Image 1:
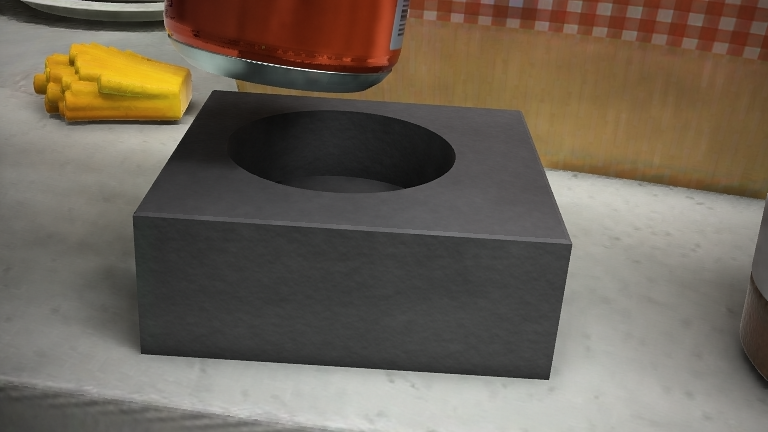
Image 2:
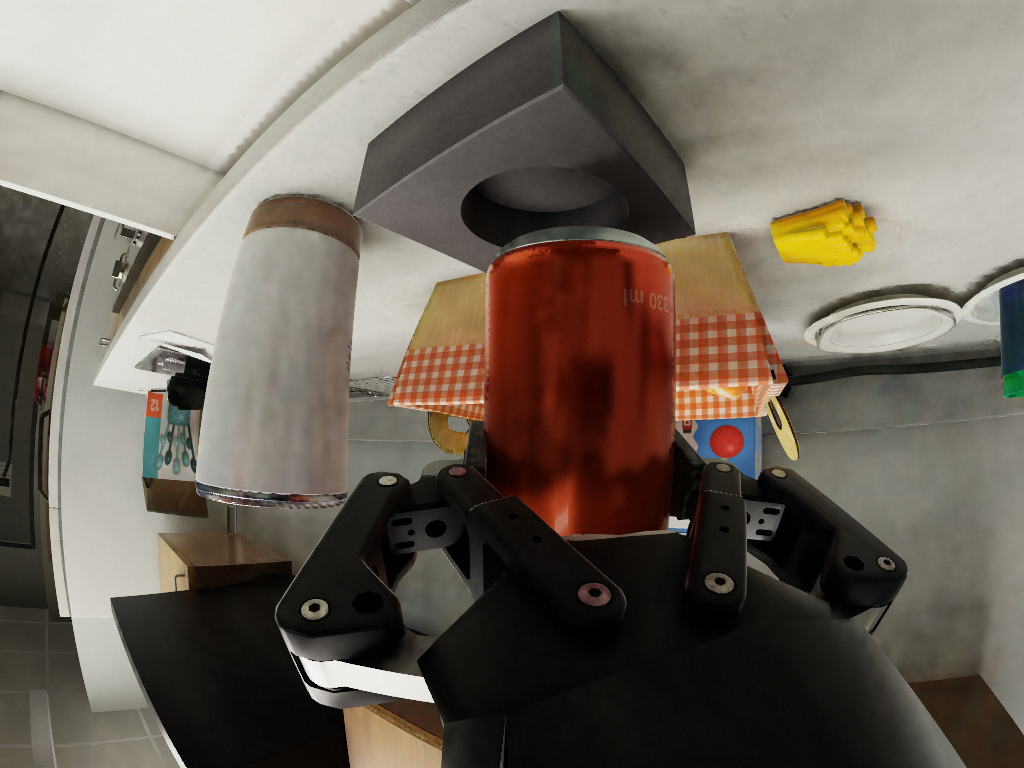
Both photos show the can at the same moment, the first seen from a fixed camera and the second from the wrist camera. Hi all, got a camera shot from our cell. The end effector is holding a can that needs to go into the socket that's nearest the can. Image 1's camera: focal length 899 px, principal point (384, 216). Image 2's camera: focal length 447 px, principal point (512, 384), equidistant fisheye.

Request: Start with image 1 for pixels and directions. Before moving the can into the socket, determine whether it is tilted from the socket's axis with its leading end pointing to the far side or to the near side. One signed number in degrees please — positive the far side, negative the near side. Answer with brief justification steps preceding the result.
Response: If it were straight, the can would be seen about 74° from end-on
It's seen about 81° from end-on
Its back end leans 81 - 74 = 7° to the far side, so its leading end points to the near side
Final answer: -7

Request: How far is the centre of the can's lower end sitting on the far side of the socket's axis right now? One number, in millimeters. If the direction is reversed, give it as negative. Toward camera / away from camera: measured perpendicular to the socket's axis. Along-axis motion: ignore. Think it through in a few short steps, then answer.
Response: Image 1: leading end at (279, 72), socket at (341, 147)
Image 2: leading end at (579, 249), socket at (544, 216)
Let g be the gap along the axis, d the offset away from image 1's camera, and s the offset to the right in image 1
s ≈ -18.7 mm
In image 1 it looks 20.0 mm out along the axis: 0.93 g + 0.36 d + 0.01 s = 20.0
In image 2 it looks 12.6 mm across the axis (right is positive): 0.67 d - 0.75 s = 12.6
Solving: g = 22.5 mm, d = -2.1 mm
Final answer: -2.1

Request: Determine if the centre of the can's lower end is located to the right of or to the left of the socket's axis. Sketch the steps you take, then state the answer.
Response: Leading end at (279, 72), socket at (341, 147)
Gap along the axis ≈ 22.5 mm
Pushed straight in, it lands at (278, 147)
Its miss has a component of 63.7 px left
Scale that way ≈ 3.4 px/mm
Offset = 63.7 / 3.4 = 18.7 mm
Final answer: left
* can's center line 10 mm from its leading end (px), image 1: (283, 37)
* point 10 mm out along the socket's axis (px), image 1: (343, 115)
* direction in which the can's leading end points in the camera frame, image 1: [-0.17, 0.94, 0.29]
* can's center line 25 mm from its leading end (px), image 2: (580, 318)
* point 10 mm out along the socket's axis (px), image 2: (544, 237)
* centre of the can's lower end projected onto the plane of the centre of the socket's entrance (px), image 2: (578, 198)

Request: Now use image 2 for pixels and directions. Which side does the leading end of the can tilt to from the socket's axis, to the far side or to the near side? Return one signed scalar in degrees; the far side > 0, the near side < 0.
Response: -10
